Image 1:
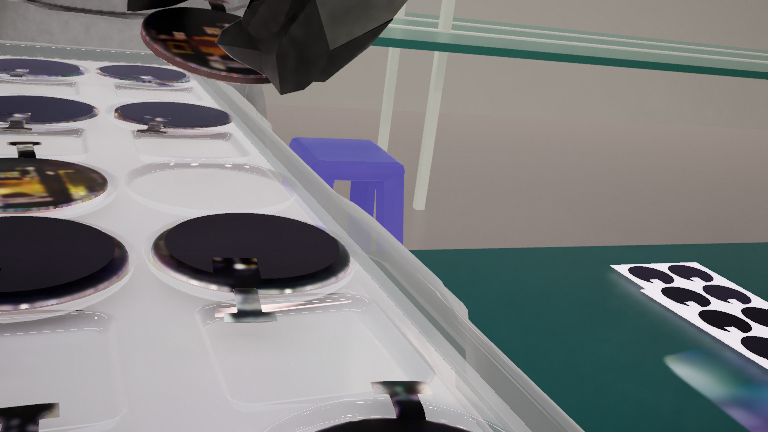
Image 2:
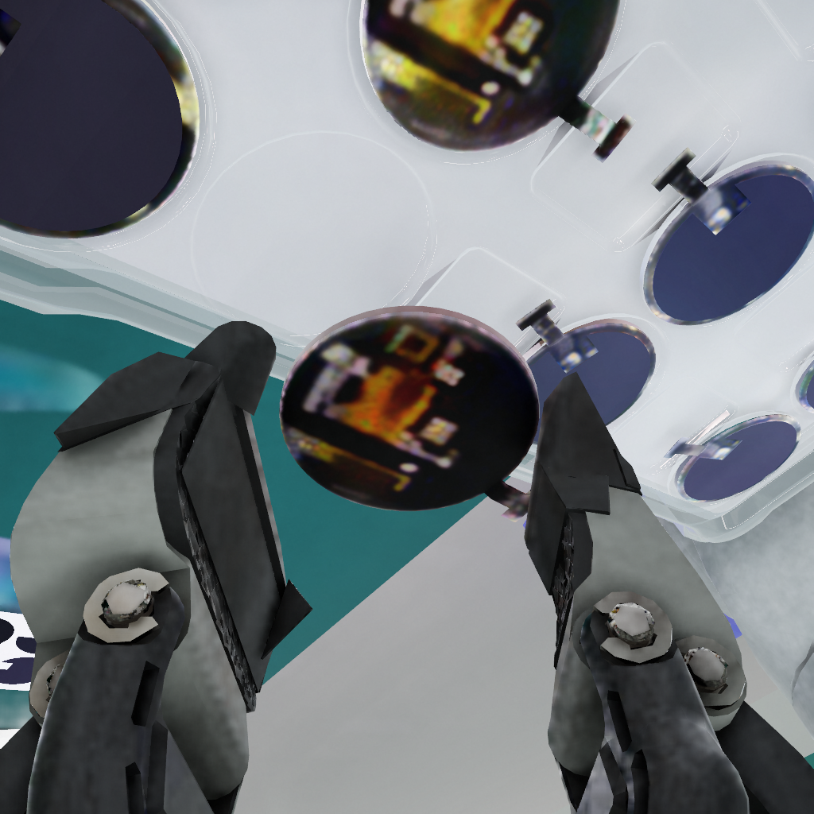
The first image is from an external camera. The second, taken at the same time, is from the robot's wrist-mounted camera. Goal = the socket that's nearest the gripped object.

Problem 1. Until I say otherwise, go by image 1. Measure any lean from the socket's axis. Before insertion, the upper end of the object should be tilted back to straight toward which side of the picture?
Left

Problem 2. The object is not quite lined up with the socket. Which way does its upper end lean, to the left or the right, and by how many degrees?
To the right, 7°

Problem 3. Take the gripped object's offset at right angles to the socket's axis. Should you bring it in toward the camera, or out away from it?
In toward the camera

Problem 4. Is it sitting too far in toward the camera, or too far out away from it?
Too far out away from it

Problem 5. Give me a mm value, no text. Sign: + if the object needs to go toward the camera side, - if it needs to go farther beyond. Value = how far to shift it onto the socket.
13.8

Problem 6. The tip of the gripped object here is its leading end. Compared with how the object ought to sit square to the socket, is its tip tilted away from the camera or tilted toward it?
Away from the camera
